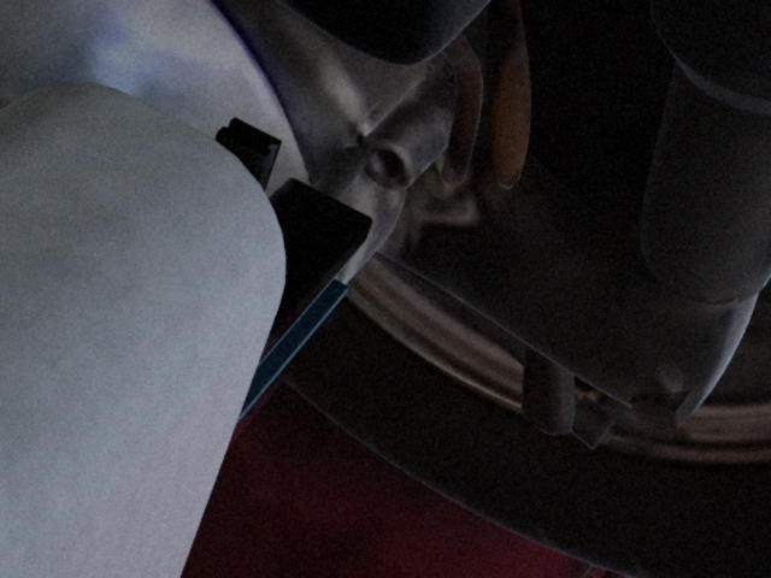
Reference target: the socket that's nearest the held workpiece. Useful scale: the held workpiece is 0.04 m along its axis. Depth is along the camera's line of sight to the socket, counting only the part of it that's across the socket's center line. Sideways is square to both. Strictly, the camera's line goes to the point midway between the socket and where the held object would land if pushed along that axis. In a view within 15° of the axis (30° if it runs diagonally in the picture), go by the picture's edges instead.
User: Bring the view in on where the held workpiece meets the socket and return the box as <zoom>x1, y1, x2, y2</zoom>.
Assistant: <zoom>290, 80, 430, 220</zoom>
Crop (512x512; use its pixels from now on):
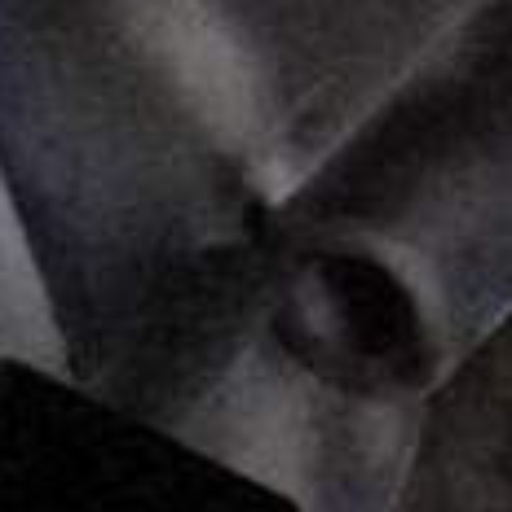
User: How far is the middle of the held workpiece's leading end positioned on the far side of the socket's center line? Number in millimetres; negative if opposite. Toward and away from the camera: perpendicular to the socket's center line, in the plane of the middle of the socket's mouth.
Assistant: 1.8
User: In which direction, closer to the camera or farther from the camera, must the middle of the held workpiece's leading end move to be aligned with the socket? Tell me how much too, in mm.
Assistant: 1.8 mm closer
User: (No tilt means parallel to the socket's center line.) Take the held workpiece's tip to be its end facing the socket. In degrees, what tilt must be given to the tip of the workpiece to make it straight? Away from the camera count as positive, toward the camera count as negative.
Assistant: -16.2°
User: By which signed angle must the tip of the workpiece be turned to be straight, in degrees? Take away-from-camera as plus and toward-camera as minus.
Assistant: -16.2°
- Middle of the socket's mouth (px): [345, 308]
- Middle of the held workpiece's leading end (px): [237, 281]
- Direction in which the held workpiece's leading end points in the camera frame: [0.34, -0.50, 0.80]
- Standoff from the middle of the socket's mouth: 3.1 mm
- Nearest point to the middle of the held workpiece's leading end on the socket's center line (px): [318, 335]
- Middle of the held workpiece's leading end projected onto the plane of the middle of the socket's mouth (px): [264, 254]
